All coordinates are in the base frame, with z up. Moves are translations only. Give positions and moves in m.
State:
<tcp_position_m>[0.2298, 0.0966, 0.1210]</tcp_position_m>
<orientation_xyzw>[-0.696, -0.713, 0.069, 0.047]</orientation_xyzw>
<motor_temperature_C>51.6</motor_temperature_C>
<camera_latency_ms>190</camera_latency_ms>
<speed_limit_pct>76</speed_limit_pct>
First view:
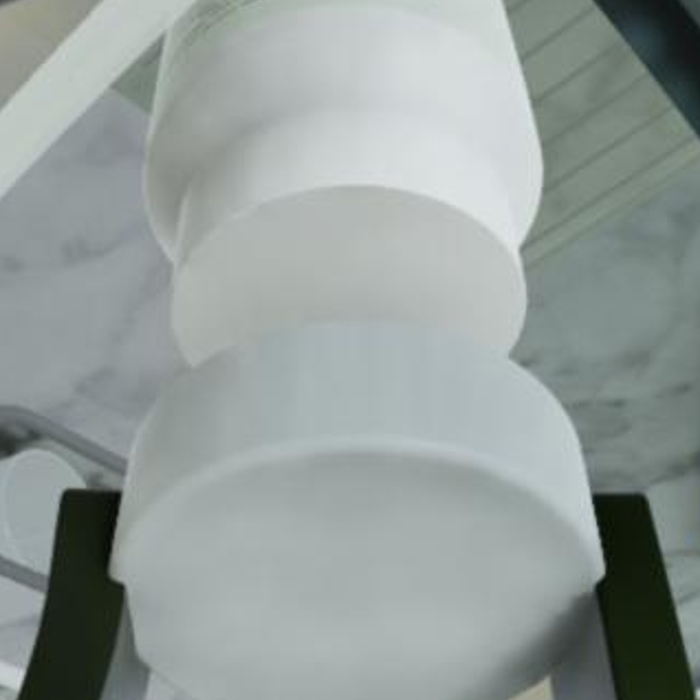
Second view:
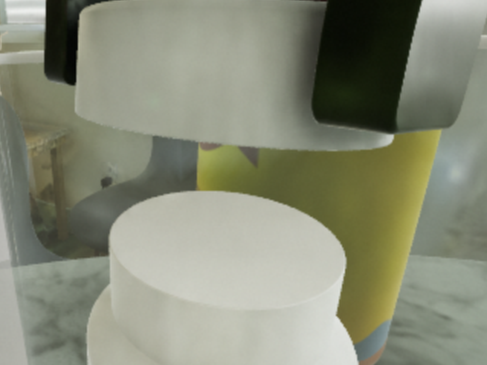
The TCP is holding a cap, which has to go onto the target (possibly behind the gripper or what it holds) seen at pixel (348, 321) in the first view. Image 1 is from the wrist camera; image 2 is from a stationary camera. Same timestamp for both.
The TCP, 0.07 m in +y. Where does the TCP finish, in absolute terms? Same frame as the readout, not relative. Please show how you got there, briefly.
Now at [0.2298, 0.0966, 0.1210]
Move by [0.0000, 0.0700, 0.0000]
x: 0.2298 + 0.0000 = 0.2298
y: 0.0966 + 0.0700 = 0.1666
z: 0.1210 + 0.0000 = 0.1210
Final answer: [0.2298, 0.1666, 0.1210]
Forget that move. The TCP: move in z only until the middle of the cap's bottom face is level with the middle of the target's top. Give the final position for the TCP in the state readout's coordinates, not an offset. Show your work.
Now at [0.2298, 0.0966, 0.1210]
Move by [0.0000, 0.0000, -0.0222]
x: 0.2298 + 0.0000 = 0.2298
y: 0.0966 + 0.0000 = 0.0966
z: 0.1210 - 0.0222 = 0.0988
Final answer: [0.2298, 0.0966, 0.0988]
